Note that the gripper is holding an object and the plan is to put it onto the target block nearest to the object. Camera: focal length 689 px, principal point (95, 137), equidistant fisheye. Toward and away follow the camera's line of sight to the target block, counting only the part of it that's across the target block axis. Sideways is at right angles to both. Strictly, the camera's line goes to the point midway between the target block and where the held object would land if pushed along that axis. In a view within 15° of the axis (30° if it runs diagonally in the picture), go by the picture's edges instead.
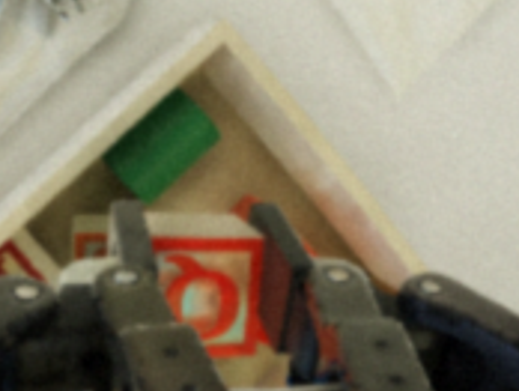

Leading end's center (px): (179, 266)
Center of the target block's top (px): (119, 276)
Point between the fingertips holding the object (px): (191, 235)
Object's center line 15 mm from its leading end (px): (189, 281)
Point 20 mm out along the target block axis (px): (125, 295)
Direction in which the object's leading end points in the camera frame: [-0.05, -0.07, 1.00]
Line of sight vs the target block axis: 17°
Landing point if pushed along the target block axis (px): (161, 239)
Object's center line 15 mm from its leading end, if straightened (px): (189, 281)

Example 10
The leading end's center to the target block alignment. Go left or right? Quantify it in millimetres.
Left, 17.5 mm

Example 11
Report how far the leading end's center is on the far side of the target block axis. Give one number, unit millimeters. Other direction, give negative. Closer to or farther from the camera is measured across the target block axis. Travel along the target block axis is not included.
-5.3
